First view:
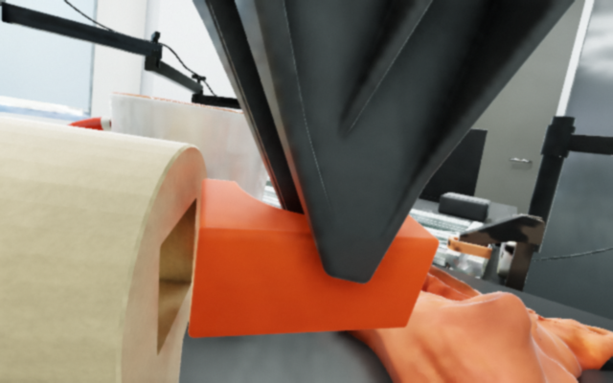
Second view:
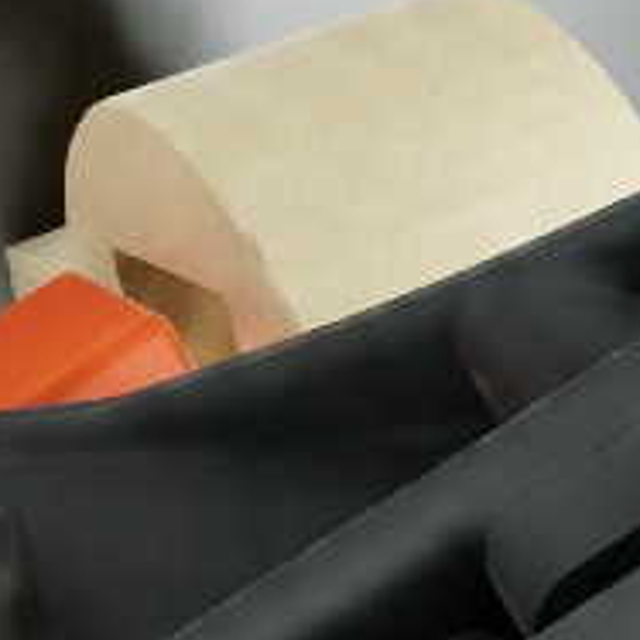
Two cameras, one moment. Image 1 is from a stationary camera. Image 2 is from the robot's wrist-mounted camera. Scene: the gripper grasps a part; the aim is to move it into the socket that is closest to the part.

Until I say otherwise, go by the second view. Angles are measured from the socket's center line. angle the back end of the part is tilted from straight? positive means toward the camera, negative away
-6°

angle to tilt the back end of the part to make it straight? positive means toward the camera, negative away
+6°

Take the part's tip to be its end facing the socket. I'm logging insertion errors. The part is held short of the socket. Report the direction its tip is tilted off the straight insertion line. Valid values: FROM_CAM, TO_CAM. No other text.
TO_CAM

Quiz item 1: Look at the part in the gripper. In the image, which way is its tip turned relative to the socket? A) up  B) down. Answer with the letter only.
A

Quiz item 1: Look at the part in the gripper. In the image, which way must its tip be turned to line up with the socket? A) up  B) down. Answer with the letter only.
B

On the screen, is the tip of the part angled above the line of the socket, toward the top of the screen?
Yes

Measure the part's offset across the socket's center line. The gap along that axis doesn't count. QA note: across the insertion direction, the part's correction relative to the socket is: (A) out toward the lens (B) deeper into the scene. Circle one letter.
B

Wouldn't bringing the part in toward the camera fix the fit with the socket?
No

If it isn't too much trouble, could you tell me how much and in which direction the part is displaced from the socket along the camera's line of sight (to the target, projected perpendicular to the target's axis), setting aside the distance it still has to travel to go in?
8.9 mm toward the camera
